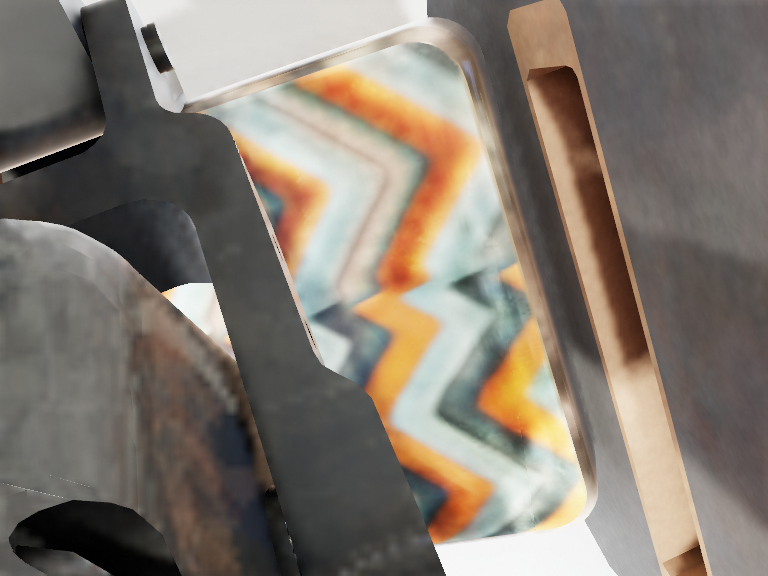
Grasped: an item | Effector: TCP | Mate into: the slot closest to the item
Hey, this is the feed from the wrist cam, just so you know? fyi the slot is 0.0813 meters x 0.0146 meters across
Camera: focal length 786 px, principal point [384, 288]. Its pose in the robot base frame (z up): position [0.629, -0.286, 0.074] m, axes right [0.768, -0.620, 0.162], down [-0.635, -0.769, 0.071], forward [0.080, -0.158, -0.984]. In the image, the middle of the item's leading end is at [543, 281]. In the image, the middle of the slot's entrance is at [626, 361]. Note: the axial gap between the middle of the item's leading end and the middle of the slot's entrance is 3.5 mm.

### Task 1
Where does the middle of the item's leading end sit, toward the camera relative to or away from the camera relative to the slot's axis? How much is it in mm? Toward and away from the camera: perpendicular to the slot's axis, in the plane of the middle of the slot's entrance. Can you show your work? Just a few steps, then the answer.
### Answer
Leading end at [543, 281], slot at [626, 361]
Gap along the axis ≈ 3.5 mm
Pushed straight in, it lands at [564, 272]
Its miss has a component of 19.0 px away from the camera
Scale that way ≈ 2.5 px/mm
Offset = 19.0 / 2.5 = 7.6 mm
Final answer: 7.6 mm away
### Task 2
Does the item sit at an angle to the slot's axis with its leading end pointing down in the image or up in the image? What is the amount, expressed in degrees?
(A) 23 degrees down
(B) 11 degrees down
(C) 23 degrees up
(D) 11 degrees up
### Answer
B
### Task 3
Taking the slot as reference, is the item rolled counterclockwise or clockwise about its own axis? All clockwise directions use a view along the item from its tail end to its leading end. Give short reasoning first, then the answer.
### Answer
Across its leading end, its midline runs from [471, 28] to [601, 486]
Matched to the slot, that would run from [472, 26] to [602, 492]
So it's rolled about 3° clockwise
Final answer: clockwise
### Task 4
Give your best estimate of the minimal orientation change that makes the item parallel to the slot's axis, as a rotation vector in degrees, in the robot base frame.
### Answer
[8, 24, 5]
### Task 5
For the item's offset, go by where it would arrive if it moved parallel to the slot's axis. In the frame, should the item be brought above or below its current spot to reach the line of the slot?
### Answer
Below
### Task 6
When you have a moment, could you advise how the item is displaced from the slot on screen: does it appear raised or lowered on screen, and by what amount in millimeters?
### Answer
Raised, 14.9 mm
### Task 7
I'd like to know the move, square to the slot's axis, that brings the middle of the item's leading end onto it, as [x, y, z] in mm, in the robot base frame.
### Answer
[-3.7, -11.8, 11.2]
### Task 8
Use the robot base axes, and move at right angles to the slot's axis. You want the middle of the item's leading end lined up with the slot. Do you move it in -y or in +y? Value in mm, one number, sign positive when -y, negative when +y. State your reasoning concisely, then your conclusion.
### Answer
Move down in the image ≈ 14.9 mm, along [-0.29, -0.92, 0.26]
Move away from the camera ≈ -7.6 mm, along [-0.08, -0.25, -0.97]
y: 14.9 × -0.92 + -7.6 × -0.25 = -11.8 mm
Final answer: 11.8
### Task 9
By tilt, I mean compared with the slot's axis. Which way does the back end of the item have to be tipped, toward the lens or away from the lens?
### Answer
Toward the lens
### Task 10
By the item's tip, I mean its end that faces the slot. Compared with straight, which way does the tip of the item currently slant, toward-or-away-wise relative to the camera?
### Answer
Toward the camera
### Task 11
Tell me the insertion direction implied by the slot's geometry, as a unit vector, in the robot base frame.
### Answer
[0.95, -0.30, 0.00]
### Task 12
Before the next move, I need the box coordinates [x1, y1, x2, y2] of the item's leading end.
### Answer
[465, 22, 604, 514]
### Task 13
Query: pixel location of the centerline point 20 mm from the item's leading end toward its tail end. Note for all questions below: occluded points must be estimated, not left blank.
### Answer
[415, 310]
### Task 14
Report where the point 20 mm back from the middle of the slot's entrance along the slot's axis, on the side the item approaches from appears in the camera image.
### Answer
[493, 419]
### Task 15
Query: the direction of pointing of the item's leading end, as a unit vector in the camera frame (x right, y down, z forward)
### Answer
[0.93, -0.22, -0.30]
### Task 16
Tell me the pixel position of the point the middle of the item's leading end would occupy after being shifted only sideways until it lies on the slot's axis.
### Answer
[603, 371]
